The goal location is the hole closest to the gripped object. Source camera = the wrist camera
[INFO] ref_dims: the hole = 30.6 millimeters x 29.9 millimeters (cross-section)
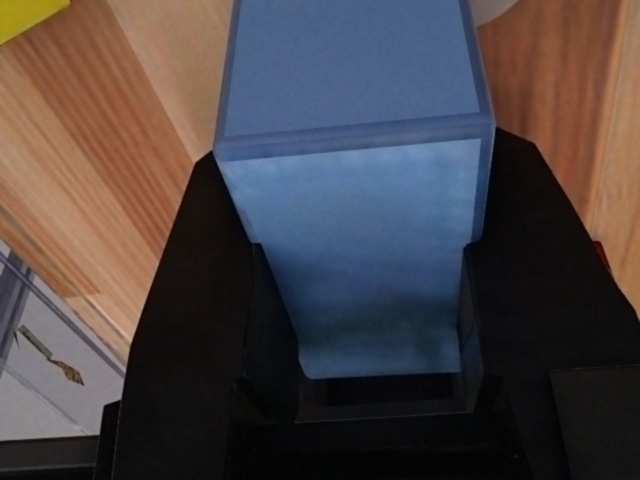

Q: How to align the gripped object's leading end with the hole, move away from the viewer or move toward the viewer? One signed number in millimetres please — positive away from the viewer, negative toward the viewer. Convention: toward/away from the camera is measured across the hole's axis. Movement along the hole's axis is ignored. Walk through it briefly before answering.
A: Leading end at [380, 305], hole at [380, 328]
Gap along the axis ≈ 5.9 mm
Pushed straight in, it lands at [382, 322]
Its miss has a component of 5.6 px away from the viewer
Scale that way ≈ 4.49 px/mm
Offset = 5.6 / 4.49 = 1.2 mm
Final answer: -1.2
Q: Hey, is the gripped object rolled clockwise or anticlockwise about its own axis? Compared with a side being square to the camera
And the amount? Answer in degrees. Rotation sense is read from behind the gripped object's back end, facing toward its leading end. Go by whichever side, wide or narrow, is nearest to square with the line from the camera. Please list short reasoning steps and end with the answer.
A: Across its leading end, its midline runs from [306, 310] to [457, 301]
Square to the camera, that would run from [306, 313] to [456, 297]
So it's rolled about 3° clockwise
Final answer: clockwise, 3°
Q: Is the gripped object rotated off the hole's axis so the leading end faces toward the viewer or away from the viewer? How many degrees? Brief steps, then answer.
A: If it were straight, the gripped object would be seen about 32° from end-on
It's seen about 29° from end-on
Its back end leans 32 - 29 = 3° toward the viewer, so its leading end points away from the viewer
Final answer: away, 3°
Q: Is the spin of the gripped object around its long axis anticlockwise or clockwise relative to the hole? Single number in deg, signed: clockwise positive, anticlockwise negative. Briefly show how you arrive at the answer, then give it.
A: Across its leading end, its midline runs from [306, 310] to [457, 301]
Matched to the hole, that would run from [306, 311] to [456, 300]
So it's rolled about 1° clockwise
Final answer: +1
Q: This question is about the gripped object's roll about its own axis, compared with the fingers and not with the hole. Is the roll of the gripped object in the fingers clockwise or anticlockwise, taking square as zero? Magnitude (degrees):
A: clockwise, 1°
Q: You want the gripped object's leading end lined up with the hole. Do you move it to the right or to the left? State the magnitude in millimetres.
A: left, 0.5 mm
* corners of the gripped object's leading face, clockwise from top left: [308, 247], [448, 237], [466, 374], [305, 382]
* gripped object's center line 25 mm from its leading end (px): [371, 228]
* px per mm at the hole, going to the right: 5.2
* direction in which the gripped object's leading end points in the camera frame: [0.14, 0.57, 0.81]
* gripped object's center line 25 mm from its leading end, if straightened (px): [371, 219]
